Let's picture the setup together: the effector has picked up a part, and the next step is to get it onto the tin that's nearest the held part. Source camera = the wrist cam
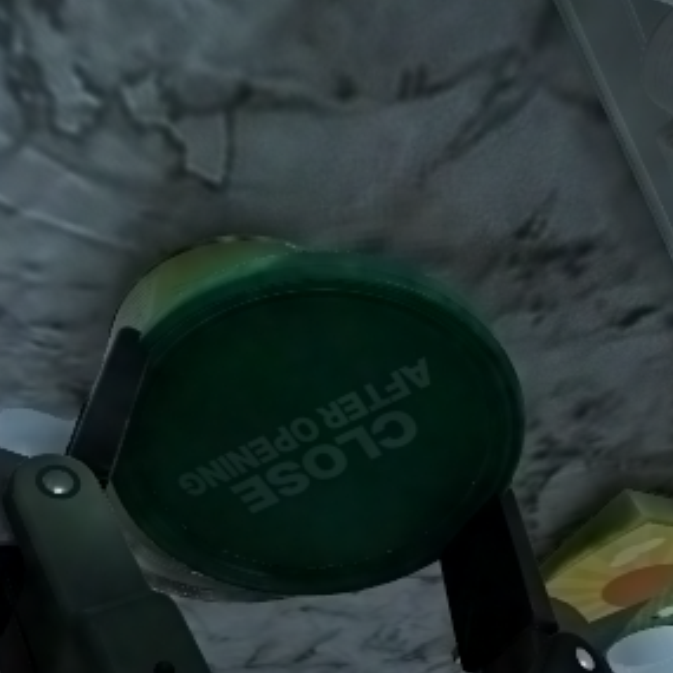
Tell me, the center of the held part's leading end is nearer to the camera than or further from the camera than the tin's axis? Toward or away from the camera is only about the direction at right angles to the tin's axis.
Nearer

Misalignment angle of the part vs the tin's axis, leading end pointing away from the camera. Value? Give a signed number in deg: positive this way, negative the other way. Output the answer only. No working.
3.5

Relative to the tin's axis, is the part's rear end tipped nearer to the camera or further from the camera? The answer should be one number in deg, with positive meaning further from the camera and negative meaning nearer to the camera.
-3.5

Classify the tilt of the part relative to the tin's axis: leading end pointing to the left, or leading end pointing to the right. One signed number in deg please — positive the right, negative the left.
2.8

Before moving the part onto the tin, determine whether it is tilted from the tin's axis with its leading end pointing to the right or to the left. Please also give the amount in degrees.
Right, 2.8°

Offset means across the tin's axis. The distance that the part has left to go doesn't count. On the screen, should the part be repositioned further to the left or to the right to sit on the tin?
It should be repositioned further to the left.
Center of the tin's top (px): (248, 502)
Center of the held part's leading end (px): (314, 440)
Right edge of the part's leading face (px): (516, 431)
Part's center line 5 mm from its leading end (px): (315, 455)
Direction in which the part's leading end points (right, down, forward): [-0.04, -0.57, 0.82]
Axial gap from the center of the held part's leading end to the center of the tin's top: 6.4 mm
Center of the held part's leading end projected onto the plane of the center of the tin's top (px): (311, 420)
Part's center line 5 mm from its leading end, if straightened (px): (316, 456)
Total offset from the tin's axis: 29.9 mm
